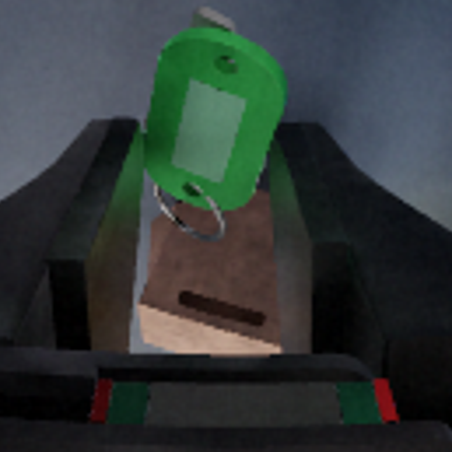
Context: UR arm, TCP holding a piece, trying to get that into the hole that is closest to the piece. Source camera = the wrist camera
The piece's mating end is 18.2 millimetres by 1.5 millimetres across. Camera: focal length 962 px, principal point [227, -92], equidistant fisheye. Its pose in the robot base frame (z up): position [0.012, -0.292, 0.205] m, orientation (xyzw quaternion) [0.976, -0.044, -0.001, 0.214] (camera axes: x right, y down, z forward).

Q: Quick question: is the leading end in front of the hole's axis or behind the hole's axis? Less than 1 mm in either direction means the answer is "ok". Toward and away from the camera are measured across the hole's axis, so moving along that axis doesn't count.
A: behind

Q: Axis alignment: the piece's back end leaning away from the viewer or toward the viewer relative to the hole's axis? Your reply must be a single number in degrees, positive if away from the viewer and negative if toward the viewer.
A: 1

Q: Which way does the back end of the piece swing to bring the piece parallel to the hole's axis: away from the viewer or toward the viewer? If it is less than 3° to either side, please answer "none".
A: none

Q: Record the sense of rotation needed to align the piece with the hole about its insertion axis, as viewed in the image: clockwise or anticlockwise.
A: anticlockwise

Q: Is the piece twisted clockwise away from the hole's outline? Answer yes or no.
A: Yes

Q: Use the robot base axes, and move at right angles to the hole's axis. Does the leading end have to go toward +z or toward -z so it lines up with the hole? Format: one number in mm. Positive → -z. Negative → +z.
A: -4.3

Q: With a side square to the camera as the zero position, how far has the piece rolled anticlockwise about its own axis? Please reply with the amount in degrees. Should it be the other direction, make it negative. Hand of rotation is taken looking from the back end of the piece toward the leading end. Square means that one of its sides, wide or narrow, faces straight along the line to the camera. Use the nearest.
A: -29

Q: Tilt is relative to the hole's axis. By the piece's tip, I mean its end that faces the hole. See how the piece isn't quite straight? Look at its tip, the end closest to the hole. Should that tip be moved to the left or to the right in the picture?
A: Right

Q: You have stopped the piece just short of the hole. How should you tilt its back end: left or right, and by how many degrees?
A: Left, 7°

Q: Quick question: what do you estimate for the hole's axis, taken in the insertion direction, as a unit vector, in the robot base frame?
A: [-0.09, -0.95, -0.31]

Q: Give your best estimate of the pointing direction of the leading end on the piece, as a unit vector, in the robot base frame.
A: [-0.22, -0.93, -0.29]
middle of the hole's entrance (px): [221, 309]
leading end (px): [183, 228]
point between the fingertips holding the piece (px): [207, 192]
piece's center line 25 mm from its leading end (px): [197, 162]
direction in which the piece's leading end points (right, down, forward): [-0.14, 0.74, 0.65]
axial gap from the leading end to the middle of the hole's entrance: 31.6 mm
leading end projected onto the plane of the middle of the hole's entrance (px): [186, 291]
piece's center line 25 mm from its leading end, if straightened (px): [180, 164]
